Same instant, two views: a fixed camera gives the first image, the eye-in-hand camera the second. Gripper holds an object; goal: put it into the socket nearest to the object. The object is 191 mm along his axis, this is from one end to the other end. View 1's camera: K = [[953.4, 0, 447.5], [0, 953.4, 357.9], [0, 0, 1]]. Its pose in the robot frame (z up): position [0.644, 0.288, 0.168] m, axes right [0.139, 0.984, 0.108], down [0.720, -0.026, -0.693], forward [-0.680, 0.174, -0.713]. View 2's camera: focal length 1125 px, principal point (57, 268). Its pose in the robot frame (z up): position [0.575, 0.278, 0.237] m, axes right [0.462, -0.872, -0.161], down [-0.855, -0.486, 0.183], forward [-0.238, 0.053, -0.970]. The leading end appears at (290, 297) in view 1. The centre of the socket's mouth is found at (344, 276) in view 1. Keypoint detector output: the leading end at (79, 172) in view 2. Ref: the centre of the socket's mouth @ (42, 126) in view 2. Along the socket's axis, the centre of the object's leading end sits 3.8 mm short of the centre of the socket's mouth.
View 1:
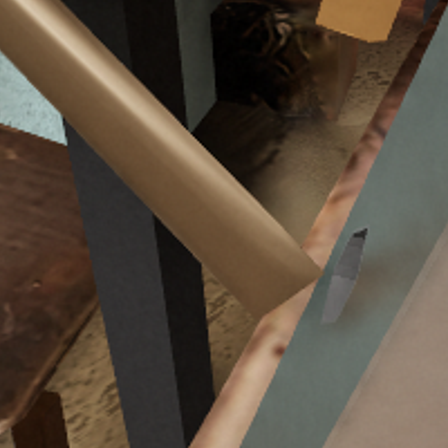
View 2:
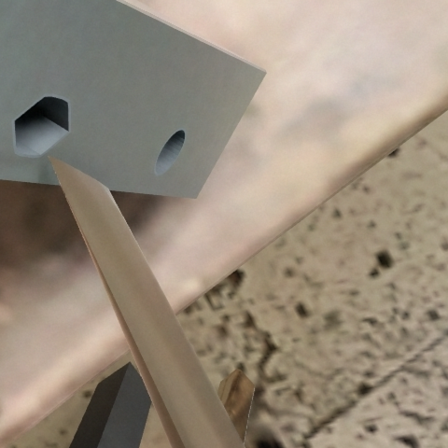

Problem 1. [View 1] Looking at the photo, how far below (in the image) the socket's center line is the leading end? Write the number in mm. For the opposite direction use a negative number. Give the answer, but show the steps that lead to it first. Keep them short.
Leading end at (290, 297), socket at (344, 276)
Gap along the axis ≈ 3.8 mm
Pushed straight in, it lands at (317, 304)
Its miss has a component of 33.4 px down in the image
Scale that way ≈ 7.8 px/mm
Offset = 33.4 / 7.8 = 4.3 mm
So: +4.3

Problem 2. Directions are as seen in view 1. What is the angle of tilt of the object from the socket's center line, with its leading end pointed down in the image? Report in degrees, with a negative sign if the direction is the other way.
+33

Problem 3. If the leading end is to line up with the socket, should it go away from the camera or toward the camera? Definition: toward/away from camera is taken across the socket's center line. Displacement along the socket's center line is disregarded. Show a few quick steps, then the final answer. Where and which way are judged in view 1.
View 1: leading end at (290, 297), socket at (344, 276)
View 2: leading end at (79, 172), socket at (42, 126)
Let g be the gap along the axis, d the offset away from view 1's camera, and s the offset downward in view 1
s ≈ 4.3 mm
In view 1 it looks 6.1 mm out along the axis: 0.96 g + 0.28 d - 0.01 s = 6.1
In view 2 it looks 2.8 mm across the axis (down is positive): 0.66 d - 0.75 s = 2.8
Solving: g = 3.7 mm, d = 9.1 mm
So: toward
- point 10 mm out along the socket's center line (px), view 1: (265, 256)
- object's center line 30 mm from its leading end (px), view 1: (118, 118)
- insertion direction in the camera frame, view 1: [0.89, 0.20, 0.40]
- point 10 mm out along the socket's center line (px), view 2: (102, 163)
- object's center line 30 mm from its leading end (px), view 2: (157, 339)
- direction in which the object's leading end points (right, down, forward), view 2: [-0.31, -0.74, 0.60]
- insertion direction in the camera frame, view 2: [-0.77, -0.52, 0.37]
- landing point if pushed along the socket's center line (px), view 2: (58, 159)

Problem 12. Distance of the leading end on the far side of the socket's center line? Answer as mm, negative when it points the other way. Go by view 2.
+9.6

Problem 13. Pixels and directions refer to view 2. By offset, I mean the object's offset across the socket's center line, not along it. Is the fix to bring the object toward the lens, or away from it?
Toward the lens, 9.6 mm.

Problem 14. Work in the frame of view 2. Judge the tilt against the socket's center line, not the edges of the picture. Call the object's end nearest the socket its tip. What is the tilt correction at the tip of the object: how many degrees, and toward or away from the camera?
23° toward the camera

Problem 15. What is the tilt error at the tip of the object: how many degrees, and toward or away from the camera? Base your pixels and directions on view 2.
23° away from the camera

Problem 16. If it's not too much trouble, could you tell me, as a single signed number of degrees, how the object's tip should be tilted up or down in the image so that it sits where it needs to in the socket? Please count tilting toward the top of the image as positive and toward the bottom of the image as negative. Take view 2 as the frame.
-24°

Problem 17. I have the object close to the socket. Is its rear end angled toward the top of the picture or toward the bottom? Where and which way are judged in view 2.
Bottom
